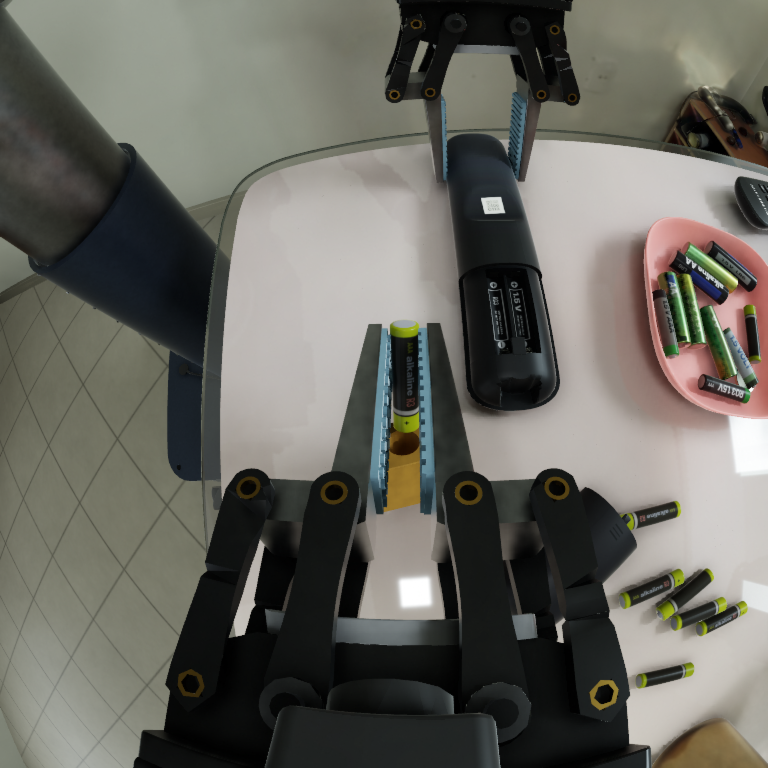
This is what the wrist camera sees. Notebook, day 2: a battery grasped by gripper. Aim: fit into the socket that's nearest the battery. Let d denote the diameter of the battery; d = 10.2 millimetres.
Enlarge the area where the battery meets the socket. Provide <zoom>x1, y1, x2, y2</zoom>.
<zoom>310, 350, 470, 510</zoom>
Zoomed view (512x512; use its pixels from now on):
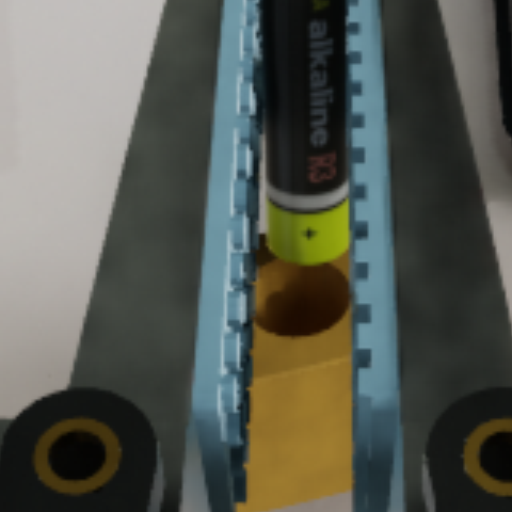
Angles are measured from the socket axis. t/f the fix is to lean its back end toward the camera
true
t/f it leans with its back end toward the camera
false
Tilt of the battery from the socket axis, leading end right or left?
Left
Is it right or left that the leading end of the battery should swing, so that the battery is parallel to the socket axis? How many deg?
Right, 2.1°
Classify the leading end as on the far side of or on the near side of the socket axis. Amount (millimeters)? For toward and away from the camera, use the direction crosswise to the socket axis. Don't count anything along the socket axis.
Far side, 6.5 mm
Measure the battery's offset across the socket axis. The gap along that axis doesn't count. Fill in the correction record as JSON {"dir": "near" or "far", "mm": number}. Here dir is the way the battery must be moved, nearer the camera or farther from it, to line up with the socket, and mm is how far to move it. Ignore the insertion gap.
{"dir": "near", "mm": 6.5}
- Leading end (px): (308, 250)
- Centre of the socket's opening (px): (296, 295)
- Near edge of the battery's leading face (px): (310, 274)
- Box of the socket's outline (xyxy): [242, 256, 350, 337]
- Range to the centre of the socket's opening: 15.1 cm
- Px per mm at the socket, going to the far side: 6.1
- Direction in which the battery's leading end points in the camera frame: [0.04, 0.87, 0.49]
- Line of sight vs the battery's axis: 54.1°
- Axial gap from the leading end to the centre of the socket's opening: 1.0 mm
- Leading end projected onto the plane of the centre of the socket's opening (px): (308, 255)
